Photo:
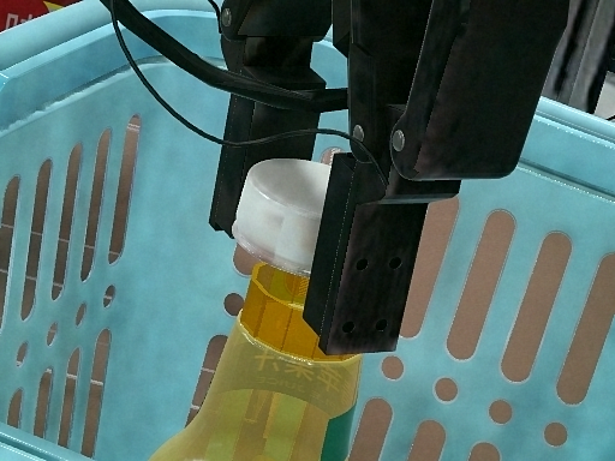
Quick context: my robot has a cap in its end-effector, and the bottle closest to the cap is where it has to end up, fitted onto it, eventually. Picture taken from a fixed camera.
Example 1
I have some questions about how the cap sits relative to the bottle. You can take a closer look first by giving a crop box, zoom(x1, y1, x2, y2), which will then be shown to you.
zoom(160, 160, 420, 420)
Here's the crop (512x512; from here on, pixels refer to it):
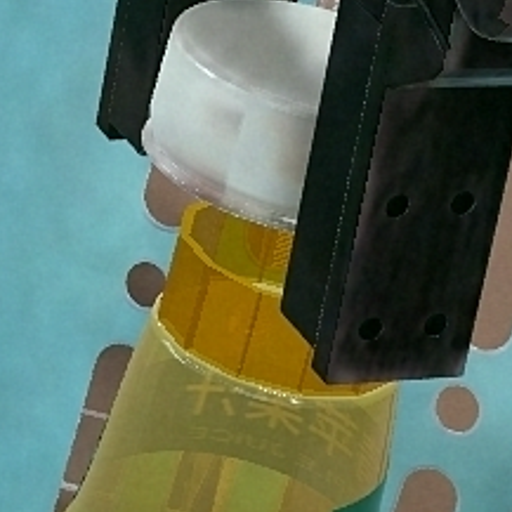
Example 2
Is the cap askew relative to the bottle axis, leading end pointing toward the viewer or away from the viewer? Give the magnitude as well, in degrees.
1° toward
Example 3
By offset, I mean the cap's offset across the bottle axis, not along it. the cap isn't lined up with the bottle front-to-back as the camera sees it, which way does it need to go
forward, toward the camera
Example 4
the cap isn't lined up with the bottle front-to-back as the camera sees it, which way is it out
back, away from the camera
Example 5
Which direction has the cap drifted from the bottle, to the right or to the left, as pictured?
It has drifted to the left.
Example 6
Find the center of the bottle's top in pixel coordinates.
(302, 251)
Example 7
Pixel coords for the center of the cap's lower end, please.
(286, 172)
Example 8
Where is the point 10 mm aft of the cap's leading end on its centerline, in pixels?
(305, 103)
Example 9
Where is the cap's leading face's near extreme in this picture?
(270, 228)
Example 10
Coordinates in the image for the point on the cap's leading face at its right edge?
(430, 212)
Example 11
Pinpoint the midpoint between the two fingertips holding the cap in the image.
(267, 257)
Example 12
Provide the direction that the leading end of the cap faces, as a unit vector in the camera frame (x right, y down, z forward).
[-0.25, 0.90, 0.37]
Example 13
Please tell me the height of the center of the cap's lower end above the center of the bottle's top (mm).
8.3
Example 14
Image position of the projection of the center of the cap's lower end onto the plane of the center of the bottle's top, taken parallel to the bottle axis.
(270, 228)
